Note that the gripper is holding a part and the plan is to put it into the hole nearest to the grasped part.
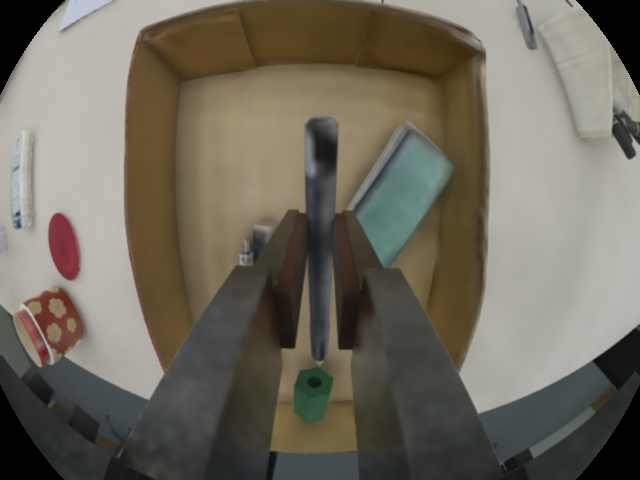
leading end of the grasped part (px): [319, 365]
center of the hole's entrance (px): [314, 382]
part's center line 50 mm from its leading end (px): [319, 332]
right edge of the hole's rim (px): [321, 382]
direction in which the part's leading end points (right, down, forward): [0.00, 0.78, 0.62]
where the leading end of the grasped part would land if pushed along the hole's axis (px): [316, 385]
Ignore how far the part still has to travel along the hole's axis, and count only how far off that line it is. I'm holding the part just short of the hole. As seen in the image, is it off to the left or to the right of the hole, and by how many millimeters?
To the right, 1.9 mm
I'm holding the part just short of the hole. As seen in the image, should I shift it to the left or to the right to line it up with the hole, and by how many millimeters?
To the left, 1.9 mm
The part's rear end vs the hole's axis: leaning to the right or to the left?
left
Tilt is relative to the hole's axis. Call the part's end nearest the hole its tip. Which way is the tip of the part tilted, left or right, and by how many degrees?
Right, 3 degrees
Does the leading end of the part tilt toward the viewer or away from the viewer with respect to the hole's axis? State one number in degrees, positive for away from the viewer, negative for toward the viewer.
+15
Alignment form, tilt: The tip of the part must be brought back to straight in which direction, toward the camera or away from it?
The tip must be brought back 15° toward the camera.
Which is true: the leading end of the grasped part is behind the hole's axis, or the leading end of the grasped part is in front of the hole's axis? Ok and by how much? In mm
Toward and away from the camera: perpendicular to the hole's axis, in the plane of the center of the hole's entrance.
in front, 3.4 mm
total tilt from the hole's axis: 15°
